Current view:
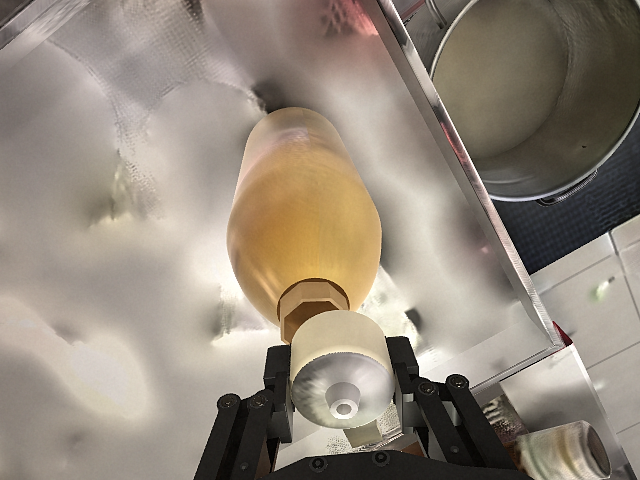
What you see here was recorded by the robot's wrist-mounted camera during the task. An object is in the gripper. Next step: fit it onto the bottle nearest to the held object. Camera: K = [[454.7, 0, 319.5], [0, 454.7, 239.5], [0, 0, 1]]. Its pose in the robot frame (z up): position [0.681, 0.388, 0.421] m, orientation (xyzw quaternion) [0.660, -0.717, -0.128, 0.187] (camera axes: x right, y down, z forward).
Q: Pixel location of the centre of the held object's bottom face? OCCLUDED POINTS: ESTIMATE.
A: [338, 348]
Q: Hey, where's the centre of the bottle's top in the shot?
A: [315, 327]
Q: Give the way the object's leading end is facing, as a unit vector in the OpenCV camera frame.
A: [-0.01, -0.43, 0.90]
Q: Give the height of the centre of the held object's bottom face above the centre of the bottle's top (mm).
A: 18.8
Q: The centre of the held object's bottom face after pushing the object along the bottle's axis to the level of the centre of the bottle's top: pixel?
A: [332, 319]
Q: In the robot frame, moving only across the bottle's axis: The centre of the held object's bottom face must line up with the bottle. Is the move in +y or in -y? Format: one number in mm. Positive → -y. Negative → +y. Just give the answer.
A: -7.6
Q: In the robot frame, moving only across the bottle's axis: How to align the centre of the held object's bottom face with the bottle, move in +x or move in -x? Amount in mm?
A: 3.3 mm -x
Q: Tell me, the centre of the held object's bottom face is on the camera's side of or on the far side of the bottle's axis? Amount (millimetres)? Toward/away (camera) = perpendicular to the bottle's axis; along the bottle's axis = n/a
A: 2.6 mm to the camera's side
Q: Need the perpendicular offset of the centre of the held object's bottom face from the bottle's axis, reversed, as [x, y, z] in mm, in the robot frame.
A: [-3.3, 7.6, 0.0]
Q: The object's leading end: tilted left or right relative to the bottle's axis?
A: Right
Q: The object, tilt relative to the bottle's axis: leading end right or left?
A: Right
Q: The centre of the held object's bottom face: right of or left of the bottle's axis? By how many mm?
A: 7.9 mm right
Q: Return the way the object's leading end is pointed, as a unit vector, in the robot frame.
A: [-0.01, -0.09, -1.00]
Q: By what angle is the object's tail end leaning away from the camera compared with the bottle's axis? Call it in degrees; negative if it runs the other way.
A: -1
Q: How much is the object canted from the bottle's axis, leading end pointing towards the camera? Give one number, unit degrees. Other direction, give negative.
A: -1
